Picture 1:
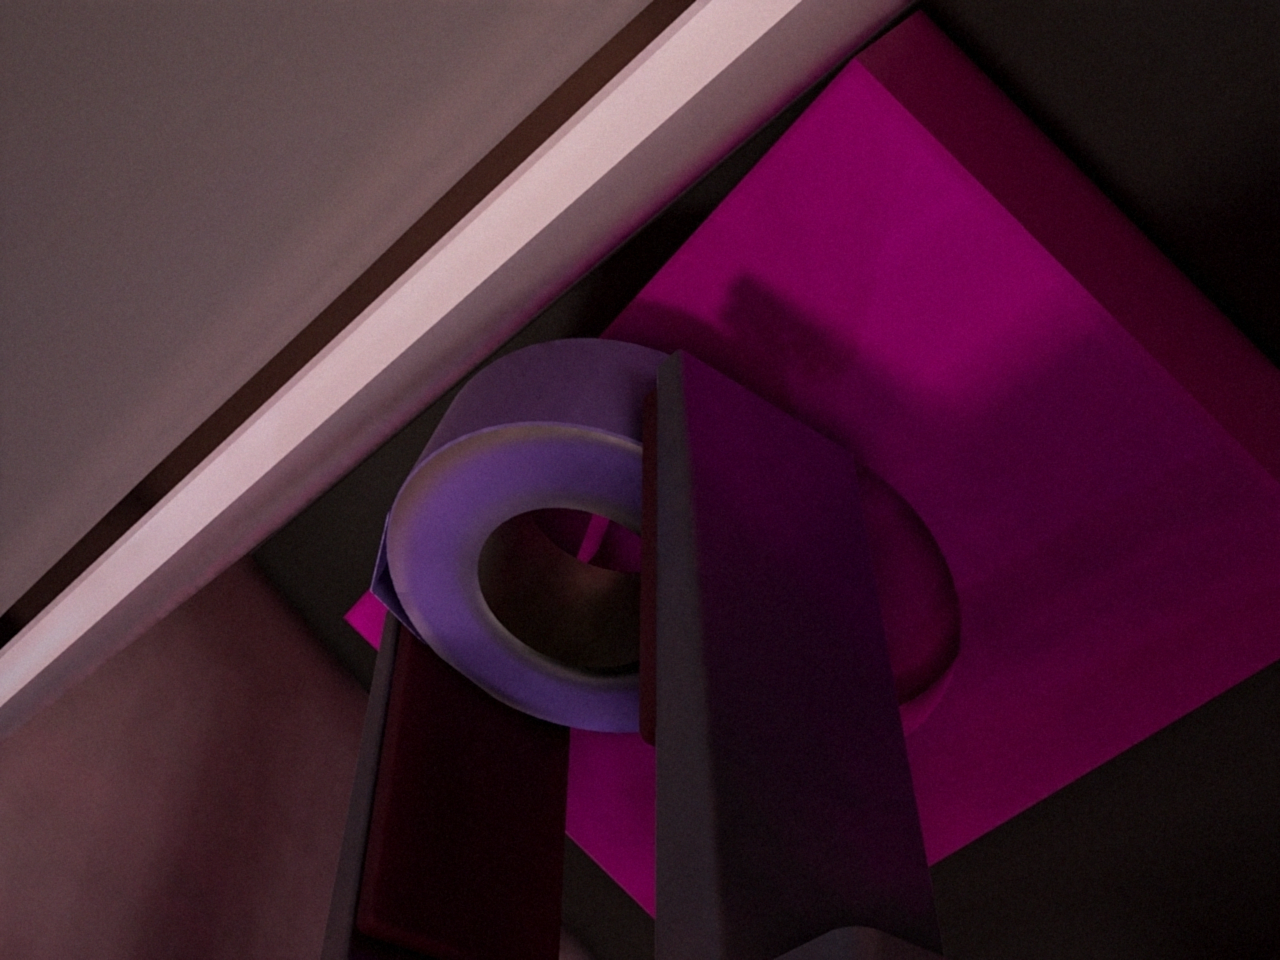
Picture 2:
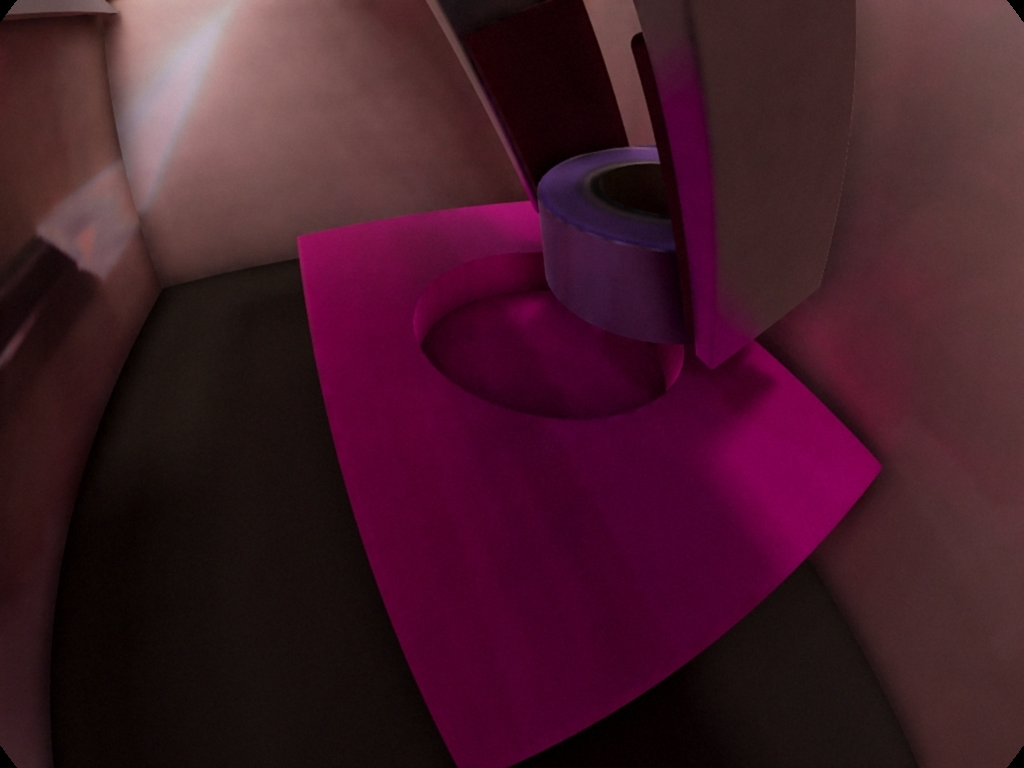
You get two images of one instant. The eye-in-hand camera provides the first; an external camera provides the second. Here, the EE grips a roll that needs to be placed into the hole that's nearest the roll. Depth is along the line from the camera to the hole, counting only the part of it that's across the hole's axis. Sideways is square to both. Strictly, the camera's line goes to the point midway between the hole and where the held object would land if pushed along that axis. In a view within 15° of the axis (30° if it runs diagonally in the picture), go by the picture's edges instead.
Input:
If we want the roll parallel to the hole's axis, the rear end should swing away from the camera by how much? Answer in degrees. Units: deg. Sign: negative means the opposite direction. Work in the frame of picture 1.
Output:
-3
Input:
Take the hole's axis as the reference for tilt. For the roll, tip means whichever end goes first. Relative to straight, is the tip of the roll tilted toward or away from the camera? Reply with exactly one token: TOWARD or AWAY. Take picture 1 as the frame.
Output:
TOWARD
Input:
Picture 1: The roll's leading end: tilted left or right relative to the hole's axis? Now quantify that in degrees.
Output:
left, 13°
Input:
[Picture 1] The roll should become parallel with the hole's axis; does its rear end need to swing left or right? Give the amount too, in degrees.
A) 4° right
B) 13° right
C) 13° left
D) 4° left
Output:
C
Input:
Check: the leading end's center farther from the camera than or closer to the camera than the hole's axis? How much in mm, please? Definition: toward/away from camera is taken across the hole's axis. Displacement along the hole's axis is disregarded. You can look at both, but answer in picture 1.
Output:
closer, 4.1 mm
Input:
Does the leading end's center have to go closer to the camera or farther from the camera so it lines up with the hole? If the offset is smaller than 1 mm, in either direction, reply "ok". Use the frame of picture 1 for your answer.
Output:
farther
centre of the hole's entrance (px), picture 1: (751, 602)
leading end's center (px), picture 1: (601, 498)
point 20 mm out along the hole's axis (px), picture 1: (694, 690)
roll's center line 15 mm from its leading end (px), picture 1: (568, 579)
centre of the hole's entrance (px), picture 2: (554, 310)
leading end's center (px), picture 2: (658, 262)
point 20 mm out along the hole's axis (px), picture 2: (571, 205)
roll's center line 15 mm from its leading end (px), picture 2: (663, 192)
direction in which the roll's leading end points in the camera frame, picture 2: [0.13, 0.65, 0.75]
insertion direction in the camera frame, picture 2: [-0.08, 0.72, 0.69]
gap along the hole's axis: 7.6 mm
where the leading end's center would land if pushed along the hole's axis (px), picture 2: (648, 294)
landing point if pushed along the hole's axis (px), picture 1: (626, 470)
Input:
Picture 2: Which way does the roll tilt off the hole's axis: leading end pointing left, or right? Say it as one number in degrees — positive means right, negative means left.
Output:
10
